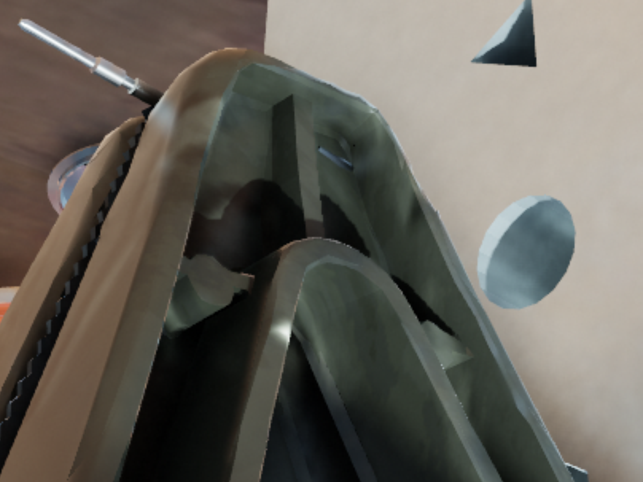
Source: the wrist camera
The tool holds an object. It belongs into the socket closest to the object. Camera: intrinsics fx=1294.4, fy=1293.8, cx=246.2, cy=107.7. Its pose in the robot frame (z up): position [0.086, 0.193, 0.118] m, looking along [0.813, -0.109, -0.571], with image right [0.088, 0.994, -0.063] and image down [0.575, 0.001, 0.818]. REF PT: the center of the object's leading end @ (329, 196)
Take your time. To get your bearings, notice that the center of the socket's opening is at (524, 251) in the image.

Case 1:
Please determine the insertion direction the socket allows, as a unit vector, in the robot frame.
[0.73, 0.68, 0.00]
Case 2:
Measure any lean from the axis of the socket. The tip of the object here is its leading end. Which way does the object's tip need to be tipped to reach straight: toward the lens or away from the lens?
Away from the lens, by 7°.
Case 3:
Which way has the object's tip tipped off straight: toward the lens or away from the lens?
Toward the lens, by 7°.
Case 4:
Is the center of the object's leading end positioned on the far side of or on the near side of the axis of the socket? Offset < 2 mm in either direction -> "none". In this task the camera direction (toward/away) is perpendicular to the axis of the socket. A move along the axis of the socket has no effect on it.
near side
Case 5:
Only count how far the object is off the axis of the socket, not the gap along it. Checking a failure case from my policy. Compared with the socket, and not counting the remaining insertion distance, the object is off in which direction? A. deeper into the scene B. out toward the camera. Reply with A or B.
B
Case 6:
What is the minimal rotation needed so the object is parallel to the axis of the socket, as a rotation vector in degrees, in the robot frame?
[-3, 4, -4]
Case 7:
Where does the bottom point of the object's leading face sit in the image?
(300, 245)
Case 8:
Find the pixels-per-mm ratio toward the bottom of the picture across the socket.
13.1
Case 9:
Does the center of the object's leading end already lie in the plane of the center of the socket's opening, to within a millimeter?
no
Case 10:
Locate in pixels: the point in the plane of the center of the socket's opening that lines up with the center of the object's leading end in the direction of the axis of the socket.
(539, 310)
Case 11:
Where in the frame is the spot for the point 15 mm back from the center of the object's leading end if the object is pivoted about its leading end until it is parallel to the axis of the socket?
(147, 98)
